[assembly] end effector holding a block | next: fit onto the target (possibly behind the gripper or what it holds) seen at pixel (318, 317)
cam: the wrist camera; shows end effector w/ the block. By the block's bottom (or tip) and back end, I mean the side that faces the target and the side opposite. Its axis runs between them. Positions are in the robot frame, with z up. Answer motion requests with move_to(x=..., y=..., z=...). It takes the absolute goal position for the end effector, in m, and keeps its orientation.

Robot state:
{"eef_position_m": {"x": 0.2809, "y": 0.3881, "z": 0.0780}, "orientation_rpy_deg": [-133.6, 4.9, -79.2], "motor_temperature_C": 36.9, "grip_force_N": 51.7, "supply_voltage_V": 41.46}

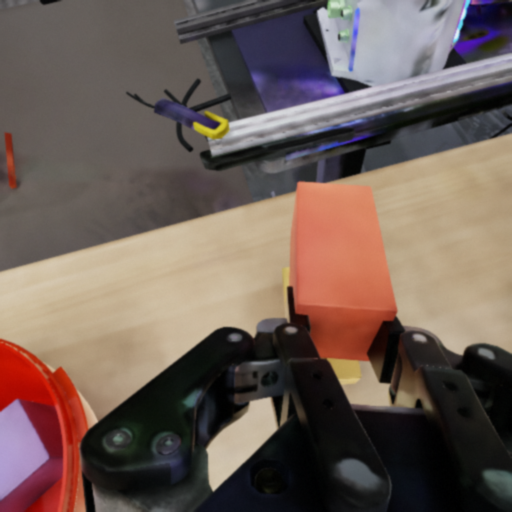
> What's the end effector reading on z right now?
0.0780 m
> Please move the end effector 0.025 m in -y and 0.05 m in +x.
move_to(x=0.3309, y=0.3631, z=0.0780)
